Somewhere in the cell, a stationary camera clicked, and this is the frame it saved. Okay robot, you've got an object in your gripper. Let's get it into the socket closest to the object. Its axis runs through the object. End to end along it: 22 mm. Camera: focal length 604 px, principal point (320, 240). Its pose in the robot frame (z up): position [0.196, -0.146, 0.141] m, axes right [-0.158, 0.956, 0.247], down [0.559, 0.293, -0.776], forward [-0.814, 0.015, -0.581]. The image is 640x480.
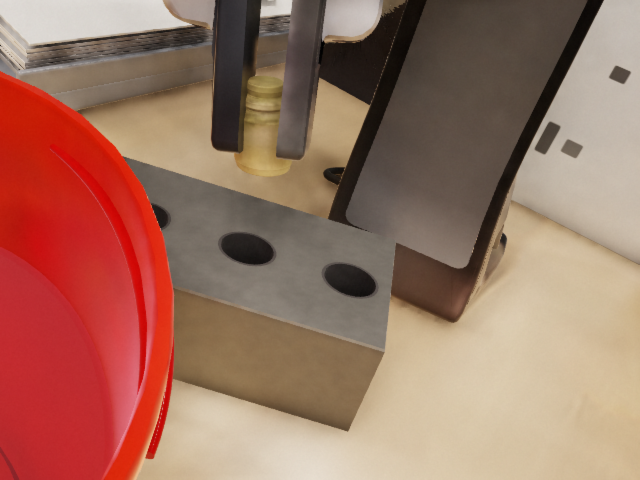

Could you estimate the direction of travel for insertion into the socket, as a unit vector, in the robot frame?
[0.00, 0.00, -1.00]
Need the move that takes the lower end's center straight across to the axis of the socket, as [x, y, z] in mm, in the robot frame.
[-3.2, 0.4, 0.0]
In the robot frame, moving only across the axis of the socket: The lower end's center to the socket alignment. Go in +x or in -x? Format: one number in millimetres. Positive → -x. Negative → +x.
3
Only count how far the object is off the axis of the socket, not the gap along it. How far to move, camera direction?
3 mm away from the camera.
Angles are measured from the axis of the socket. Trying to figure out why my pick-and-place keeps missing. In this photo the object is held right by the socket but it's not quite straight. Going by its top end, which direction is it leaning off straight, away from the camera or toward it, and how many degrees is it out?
Away from the camera, 3°
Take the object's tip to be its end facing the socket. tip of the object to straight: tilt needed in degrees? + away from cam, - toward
+3°
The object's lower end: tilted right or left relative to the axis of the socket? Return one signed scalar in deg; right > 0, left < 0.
10
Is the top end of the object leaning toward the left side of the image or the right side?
Left side
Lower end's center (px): (263, 166)
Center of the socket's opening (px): (247, 248)
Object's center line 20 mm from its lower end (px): (265, 89)
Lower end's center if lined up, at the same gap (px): (267, 161)
